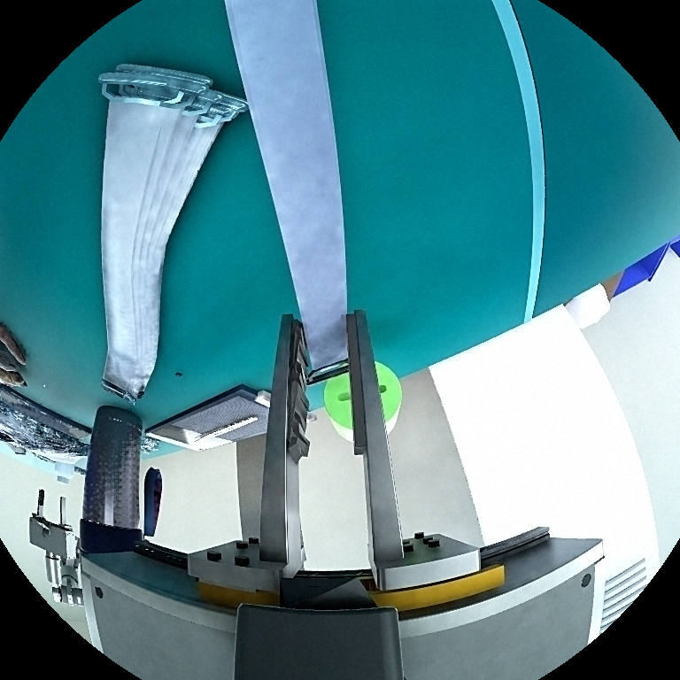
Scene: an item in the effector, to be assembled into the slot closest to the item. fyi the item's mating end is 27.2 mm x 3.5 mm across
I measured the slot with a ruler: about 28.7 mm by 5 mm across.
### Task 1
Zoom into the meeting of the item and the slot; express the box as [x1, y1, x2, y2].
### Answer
[250, 210, 500, 460]
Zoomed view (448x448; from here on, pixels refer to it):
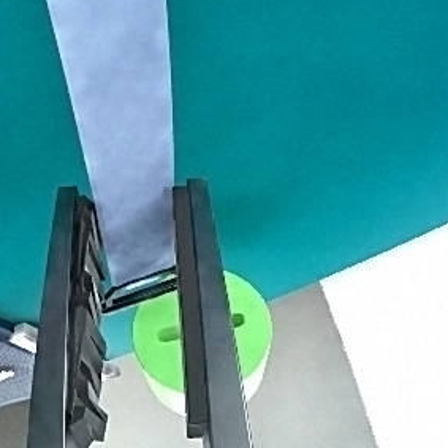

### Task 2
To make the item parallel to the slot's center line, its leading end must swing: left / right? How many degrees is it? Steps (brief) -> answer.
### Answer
Leading end at [146, 298]
50 mm back along its center line: [119, 180]
If it were straight, that would be at [111, 179]
The difference has a component of 8.3 px right
At about 5.19 px/mm, that's 8.3 / 5.19 = 1.6 mm
Its back end leans asin(1.6 / 50) = 2° that way, so its leading end points left
So: 2 degrees right

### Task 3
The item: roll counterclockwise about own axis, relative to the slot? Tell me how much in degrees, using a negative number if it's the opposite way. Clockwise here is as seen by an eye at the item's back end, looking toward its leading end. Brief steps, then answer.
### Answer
Across its leading end, its midline runs from [101, 314] to [191, 282]
Matched to the slot, that would run from [99, 307] to [194, 289]
So it's rolled about 10° counterclockwise
So: 10

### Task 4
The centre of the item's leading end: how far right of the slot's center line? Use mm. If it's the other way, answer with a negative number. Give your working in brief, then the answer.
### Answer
Leading end at [146, 298], slot at [201, 327]
Gap along the axis ≈ 24.7 mm
Pushed straight in, it lands at [157, 333]
Its miss has a component of 43.9 px left
Scale that way ≈ 3.12 px/mm
Offset = 43.9 / 3.12 = 14.1 mm
So: -14.1
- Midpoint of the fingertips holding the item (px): [135, 213]
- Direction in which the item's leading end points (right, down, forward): [0.08, 0.56, 0.82]
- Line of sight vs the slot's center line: 24 degrees
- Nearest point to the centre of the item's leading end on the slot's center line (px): [197, 291]
